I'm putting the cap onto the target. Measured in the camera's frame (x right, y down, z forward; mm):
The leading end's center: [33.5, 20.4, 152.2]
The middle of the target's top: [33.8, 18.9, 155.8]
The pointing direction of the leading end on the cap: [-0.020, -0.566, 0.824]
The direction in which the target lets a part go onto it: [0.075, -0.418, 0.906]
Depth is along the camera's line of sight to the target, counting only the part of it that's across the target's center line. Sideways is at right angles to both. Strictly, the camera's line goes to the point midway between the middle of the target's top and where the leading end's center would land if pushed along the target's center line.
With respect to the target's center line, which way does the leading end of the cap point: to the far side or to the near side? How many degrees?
Near side, 11°
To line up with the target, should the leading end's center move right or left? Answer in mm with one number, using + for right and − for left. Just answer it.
0
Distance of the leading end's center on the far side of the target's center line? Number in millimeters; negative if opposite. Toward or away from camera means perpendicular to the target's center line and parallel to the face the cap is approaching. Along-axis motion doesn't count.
0
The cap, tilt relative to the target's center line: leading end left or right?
Left
